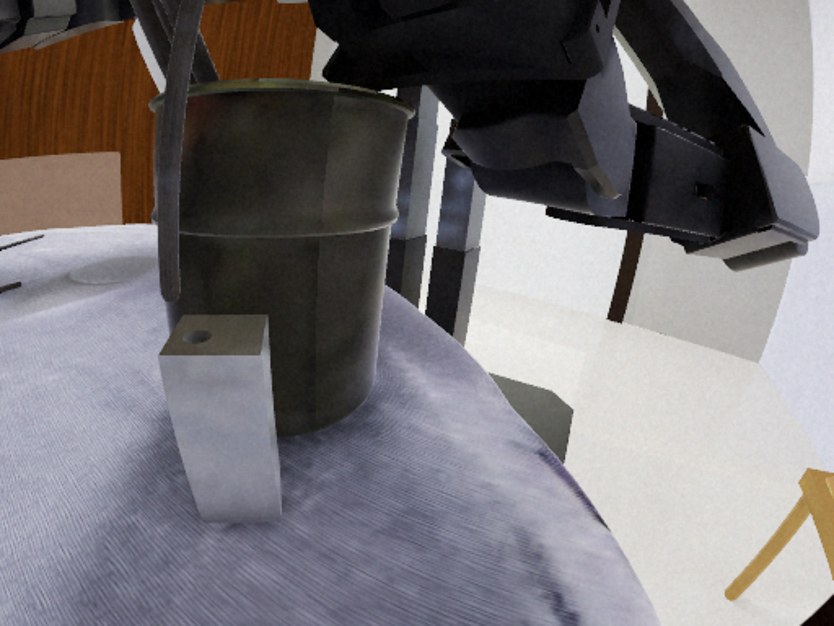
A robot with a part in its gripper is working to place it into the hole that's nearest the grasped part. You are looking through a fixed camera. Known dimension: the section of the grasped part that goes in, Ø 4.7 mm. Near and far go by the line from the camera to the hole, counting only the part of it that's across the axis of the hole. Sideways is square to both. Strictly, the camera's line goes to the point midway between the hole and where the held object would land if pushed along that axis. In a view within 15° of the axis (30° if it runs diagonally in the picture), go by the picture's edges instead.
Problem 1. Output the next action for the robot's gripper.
Move the part 4.9 mm right and 4.4 mm towards the camera. Then slide it straight in.
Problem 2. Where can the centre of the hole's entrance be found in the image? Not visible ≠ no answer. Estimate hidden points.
[197, 336]
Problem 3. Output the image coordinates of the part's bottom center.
[171, 299]
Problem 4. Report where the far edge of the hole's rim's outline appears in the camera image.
[196, 330]
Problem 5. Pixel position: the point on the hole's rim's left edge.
[182, 338]
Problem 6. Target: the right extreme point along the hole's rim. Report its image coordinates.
[211, 334]
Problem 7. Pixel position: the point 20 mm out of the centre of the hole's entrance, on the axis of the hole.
[190, 242]
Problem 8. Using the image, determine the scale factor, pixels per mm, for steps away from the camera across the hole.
2.0
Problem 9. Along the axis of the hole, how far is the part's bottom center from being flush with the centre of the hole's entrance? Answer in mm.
7.3 mm
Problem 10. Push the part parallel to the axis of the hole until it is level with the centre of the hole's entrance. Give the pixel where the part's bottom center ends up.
[174, 331]
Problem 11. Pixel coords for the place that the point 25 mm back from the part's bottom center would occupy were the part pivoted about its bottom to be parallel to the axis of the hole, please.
[165, 179]
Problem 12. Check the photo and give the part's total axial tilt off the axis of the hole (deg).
2
